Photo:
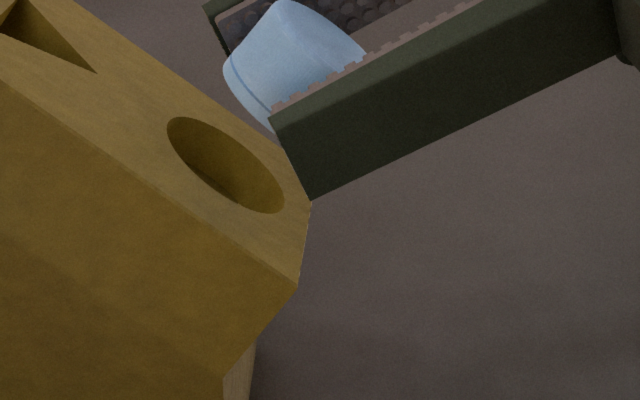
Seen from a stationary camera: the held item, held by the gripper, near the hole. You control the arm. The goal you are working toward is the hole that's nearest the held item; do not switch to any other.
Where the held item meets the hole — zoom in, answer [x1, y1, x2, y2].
[90, 0, 400, 310]
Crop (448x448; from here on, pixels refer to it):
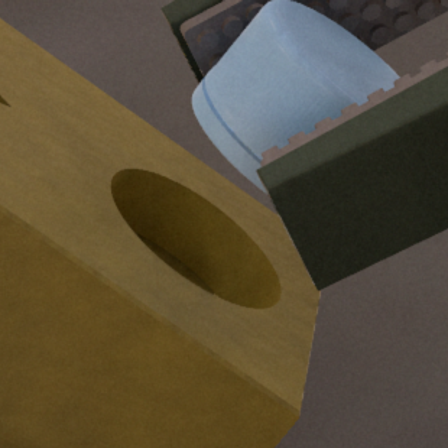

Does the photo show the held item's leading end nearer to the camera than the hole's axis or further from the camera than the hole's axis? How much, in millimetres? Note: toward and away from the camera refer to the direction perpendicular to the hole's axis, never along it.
nearer, 5 mm

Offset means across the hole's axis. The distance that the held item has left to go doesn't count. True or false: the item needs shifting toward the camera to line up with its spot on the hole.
False

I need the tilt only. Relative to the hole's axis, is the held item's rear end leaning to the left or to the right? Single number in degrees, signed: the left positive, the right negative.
-1

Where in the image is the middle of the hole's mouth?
(197,237)

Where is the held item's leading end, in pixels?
(274,158)

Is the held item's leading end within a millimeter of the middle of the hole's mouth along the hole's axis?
no

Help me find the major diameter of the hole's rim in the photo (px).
207 px

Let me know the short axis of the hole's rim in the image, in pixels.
75 px

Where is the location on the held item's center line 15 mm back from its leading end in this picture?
(336,83)

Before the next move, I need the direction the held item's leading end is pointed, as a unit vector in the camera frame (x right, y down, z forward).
[-0.61, 0.71, 0.34]

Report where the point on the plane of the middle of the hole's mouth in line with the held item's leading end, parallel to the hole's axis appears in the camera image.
(200,254)
